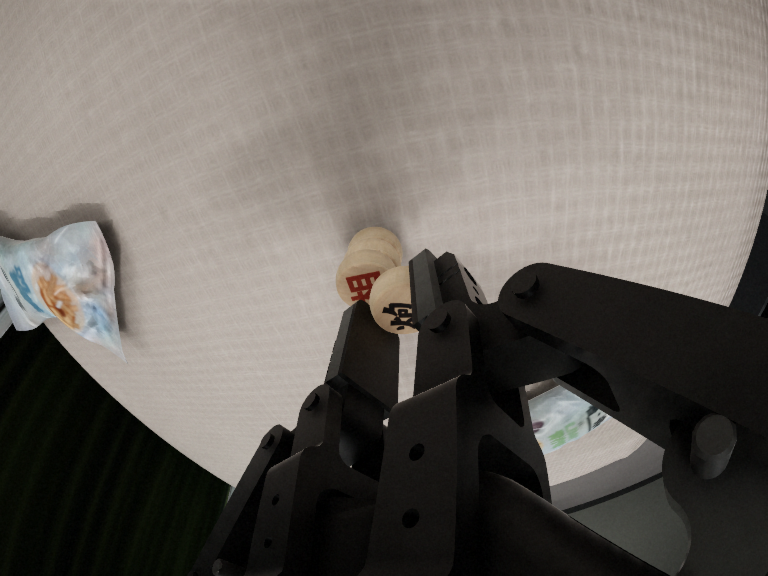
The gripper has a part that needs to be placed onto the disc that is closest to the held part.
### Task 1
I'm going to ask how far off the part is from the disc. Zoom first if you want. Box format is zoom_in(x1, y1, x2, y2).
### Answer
zoom_in(280, 220, 510, 450)
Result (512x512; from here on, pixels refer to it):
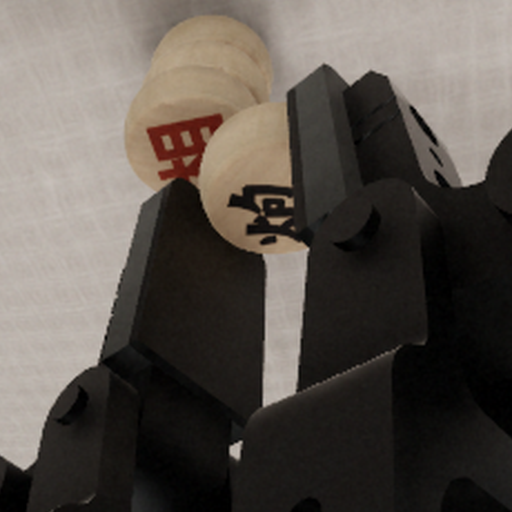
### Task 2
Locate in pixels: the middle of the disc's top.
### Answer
(192, 153)
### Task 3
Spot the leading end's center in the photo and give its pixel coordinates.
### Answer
(275, 158)
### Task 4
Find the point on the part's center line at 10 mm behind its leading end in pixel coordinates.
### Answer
(283, 200)
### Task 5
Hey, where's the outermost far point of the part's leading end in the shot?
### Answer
(272, 212)
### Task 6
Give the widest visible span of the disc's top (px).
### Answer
136
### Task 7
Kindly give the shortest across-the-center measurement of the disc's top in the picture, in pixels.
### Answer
107
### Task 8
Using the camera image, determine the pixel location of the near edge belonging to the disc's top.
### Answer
(190, 96)
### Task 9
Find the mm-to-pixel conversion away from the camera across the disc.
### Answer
4.7
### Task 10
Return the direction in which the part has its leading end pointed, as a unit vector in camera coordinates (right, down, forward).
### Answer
[-0.07, -0.61, 0.79]
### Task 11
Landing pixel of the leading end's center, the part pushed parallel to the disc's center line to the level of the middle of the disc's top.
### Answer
(273, 135)
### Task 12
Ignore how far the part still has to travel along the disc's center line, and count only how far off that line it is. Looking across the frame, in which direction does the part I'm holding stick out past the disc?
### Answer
To the right.
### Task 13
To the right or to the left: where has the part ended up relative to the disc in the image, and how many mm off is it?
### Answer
To the right, 13.6 mm
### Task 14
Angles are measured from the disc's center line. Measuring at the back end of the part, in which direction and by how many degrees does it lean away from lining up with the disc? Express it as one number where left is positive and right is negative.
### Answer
-4°
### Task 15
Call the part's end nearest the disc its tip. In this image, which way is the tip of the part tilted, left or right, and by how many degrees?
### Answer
Left, 4 degrees
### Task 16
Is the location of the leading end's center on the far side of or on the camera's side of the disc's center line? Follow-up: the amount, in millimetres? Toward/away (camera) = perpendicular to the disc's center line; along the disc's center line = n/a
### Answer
3.9 mm to the camera's side
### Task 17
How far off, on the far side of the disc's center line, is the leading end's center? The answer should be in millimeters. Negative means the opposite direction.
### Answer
-3.9
